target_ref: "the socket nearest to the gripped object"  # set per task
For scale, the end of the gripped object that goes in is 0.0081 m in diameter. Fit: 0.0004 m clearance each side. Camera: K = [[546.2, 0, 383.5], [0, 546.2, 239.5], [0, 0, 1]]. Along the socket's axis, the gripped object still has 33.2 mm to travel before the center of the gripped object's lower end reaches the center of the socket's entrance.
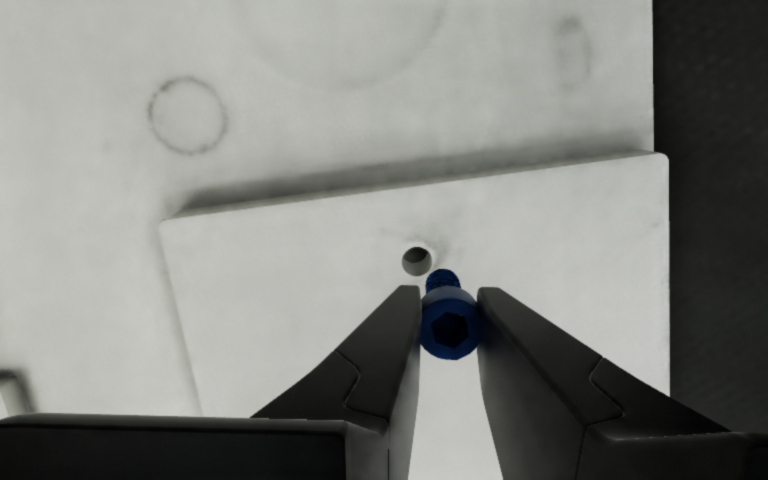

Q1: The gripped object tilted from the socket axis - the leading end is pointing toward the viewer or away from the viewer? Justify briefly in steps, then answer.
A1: Leading end at [442, 284]
20 mm back along its center line: [447, 314]
If it were straight, that would be at [453, 316]
The difference has a component of 3.3 px toward the viewer
At about 4.57 px/mm, that's 3.3 / 4.57 = 0.7 mm
Its tail end leans asin(0.7 / 20) = 2° that way, so its leading end points away from the viewer
=> away
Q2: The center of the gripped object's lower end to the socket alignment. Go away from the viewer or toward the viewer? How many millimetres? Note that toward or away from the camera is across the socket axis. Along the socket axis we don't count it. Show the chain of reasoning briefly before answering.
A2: Leading end at [442, 284], socket at [417, 261]
Gap along the axis ≈ 33.2 mm
Pushed straight in, it lands at [429, 248]
Its miss has a component of 9.4 px toward the viewer
Scale that way ≈ 3.21 px/mm
Offset = 9.4 / 3.21 = 2.9 mm
=> 2.9 mm away
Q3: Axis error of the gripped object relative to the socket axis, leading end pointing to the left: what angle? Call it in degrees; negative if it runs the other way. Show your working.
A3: Leading end at [442, 284]
20 mm back along its center line: [447, 314]
If it were straight, that would be at [453, 316]
The difference has a component of 5.4 px to the left
At about 4.92 px/mm, that's 5.4 / 4.92 = 1.1 mm
Its tail end leans asin(1.1 / 20) = 3° that way, so its leading end points to the right
=> -3
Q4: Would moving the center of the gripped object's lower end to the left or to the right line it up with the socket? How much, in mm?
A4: 4.7 mm left
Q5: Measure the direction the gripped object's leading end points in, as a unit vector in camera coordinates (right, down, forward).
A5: [0.05, -0.23, 0.97]
